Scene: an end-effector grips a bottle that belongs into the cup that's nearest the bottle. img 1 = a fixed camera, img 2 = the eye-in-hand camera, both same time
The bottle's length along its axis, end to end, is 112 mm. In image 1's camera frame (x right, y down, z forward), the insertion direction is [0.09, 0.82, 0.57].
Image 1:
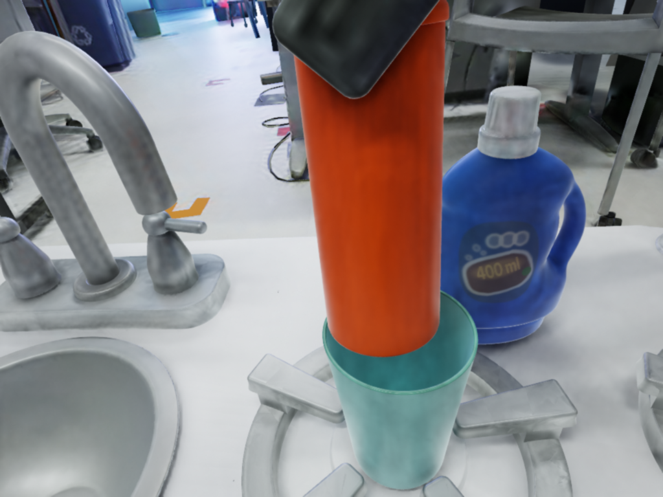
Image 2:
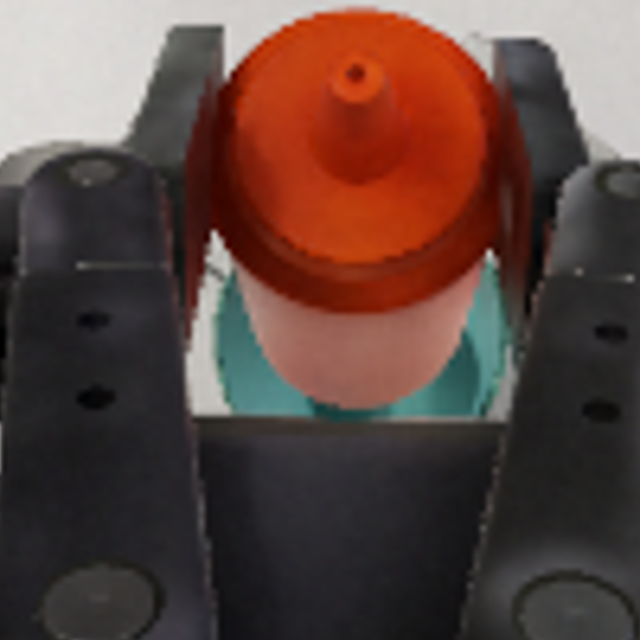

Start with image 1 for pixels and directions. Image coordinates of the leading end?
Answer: (382,319)
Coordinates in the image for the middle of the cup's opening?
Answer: (398,328)
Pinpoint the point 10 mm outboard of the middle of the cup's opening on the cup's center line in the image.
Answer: (397,305)
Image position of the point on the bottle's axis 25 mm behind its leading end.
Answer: (378,251)
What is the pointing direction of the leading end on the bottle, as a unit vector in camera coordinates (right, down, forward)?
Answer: [0.10, 0.87, 0.49]
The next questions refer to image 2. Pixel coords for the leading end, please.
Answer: (358,298)
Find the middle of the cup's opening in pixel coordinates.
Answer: (359,331)
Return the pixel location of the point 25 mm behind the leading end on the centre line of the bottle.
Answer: (358,266)
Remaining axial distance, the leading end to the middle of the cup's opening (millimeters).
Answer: 3.5 mm
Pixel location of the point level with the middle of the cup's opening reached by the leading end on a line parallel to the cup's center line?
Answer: (360,301)
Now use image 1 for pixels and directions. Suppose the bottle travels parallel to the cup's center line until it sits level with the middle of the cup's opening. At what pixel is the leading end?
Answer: (383,327)
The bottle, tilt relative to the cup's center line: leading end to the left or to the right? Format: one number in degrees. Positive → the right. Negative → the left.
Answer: 1
